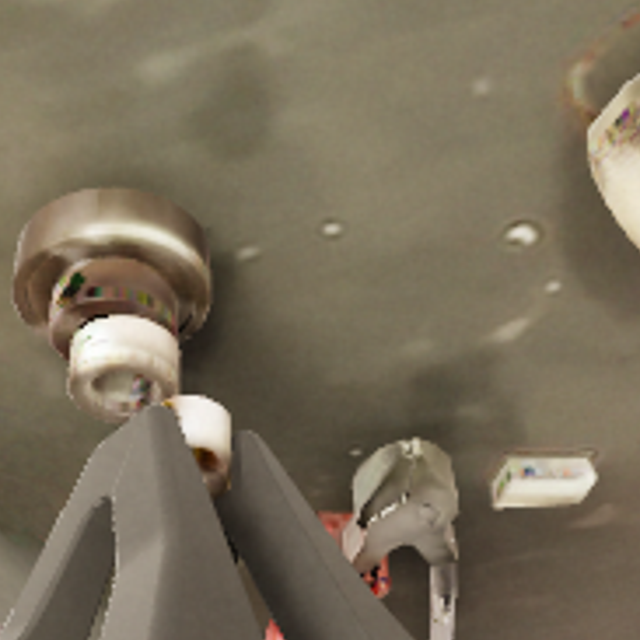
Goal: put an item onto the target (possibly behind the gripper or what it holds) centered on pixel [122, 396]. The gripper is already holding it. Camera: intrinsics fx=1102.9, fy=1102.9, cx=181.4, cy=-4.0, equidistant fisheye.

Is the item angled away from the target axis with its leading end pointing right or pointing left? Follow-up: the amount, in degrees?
right, 3°
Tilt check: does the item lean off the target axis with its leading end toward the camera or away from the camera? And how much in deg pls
away, 3°
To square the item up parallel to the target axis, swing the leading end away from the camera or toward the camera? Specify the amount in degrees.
toward, 3°
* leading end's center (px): (190, 417)
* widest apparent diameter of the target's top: 112 px
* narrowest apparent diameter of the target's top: 64 px
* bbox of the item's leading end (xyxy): [149, 391, 231, 440]
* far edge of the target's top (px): (123, 427)
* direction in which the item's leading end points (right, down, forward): [0.06, -0.50, 0.86]
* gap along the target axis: 3.7 mm
